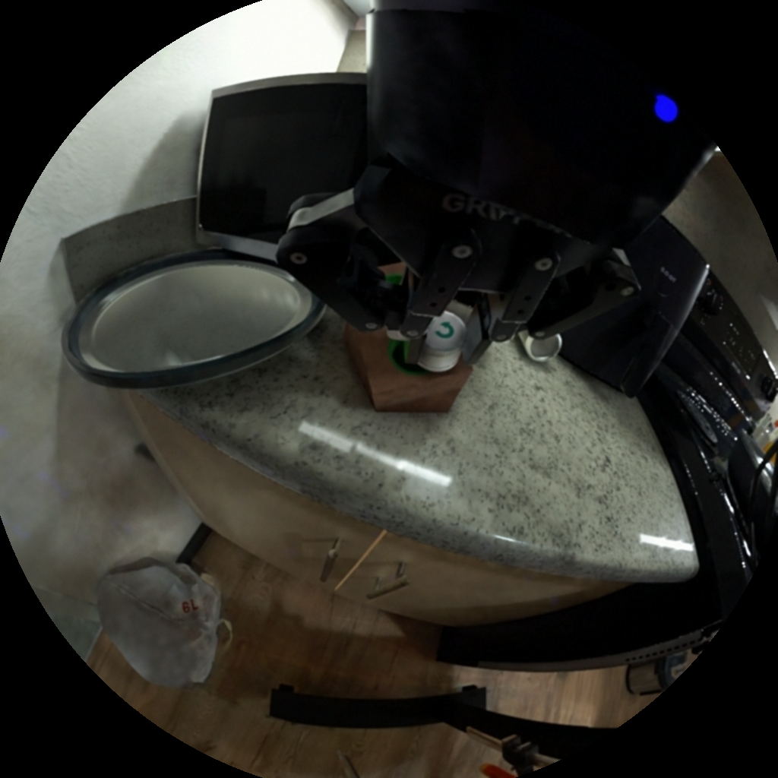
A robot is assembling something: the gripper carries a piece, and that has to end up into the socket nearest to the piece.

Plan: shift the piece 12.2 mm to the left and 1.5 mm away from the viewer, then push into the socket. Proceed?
Not yet. Tilt the piece's back end 6.2 degrees toward the viewer, pivoting on its leading end. Then make that move, and slide it straight in.
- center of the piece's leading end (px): [435, 350]
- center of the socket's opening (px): [416, 349]
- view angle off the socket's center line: 26.8 degrees
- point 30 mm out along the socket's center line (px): [418, 326]
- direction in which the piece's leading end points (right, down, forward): [-0.02, 0.41, 0.91]
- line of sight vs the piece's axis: 33.7 degrees
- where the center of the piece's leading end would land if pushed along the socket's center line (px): [433, 355]
